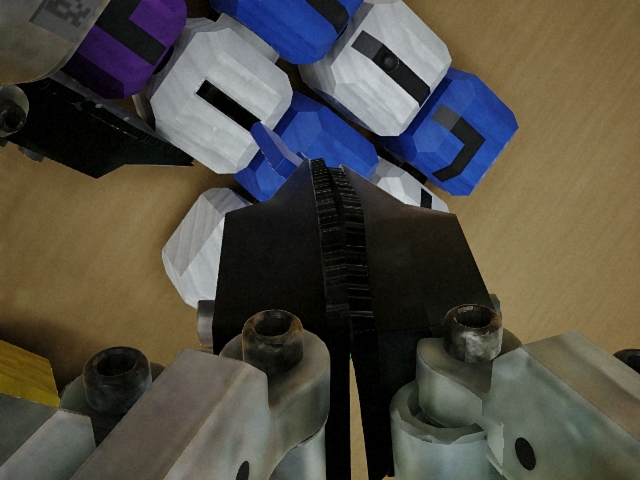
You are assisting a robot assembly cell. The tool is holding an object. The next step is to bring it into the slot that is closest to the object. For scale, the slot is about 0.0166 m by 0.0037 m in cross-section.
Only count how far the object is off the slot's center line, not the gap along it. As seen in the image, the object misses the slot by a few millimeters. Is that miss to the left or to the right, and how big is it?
To the right, 1.0 mm
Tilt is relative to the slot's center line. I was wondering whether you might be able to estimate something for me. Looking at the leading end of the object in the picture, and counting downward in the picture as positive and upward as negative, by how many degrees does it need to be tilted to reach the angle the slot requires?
+4°
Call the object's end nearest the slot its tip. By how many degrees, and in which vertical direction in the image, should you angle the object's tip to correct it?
4° down
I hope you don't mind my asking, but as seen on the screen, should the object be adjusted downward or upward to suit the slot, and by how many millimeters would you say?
Upward, 1.2 mm
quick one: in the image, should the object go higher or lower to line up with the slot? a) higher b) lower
a
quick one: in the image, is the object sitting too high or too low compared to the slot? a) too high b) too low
b
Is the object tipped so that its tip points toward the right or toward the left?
Its tip points toward the right.
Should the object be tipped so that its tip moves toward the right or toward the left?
Its tip should move toward the left.
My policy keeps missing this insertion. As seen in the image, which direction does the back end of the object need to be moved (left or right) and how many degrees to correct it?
Right, 8 degrees
